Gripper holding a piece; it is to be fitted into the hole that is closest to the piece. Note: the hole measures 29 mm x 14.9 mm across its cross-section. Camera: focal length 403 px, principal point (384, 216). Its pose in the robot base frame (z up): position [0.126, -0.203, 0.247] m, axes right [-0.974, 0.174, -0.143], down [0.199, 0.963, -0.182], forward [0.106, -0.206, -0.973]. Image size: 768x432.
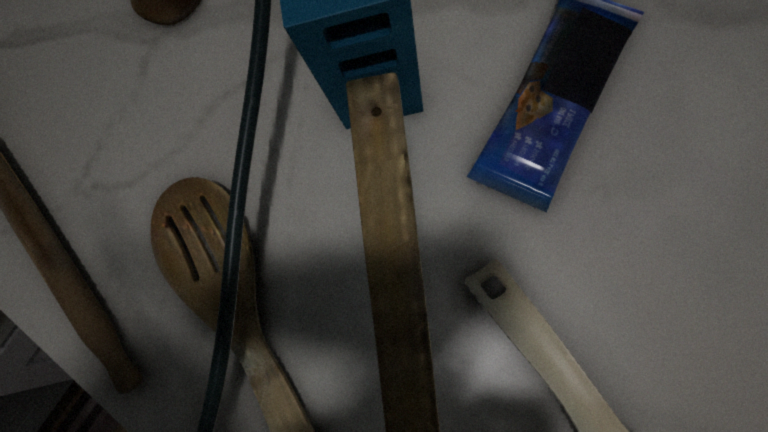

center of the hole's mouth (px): (368, 64)
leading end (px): (372, 80)
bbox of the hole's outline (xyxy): [336, 48, 398, 78]
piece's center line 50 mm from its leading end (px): (383, 180)
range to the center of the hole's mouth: 21.3 cm
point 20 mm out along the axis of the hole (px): (375, 100)
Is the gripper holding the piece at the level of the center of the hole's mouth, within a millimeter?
no
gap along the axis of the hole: 12.8 mm
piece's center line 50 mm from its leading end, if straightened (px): (390, 180)
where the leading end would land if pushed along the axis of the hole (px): (367, 56)
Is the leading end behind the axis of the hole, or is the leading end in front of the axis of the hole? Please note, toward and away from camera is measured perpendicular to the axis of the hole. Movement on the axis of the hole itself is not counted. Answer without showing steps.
in front
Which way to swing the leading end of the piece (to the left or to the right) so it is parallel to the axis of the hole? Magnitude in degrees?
left, 4°
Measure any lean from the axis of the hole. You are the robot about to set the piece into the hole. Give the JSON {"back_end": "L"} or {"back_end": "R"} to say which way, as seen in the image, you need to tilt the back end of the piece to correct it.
{"back_end": "R"}
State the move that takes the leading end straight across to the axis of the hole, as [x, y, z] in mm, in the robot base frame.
[0.7, 0.0, -6.2]
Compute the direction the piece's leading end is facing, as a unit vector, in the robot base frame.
[-0.06, -1.00, -0.03]
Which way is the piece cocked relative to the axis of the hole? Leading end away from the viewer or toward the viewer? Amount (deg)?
away, 1°
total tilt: 4°
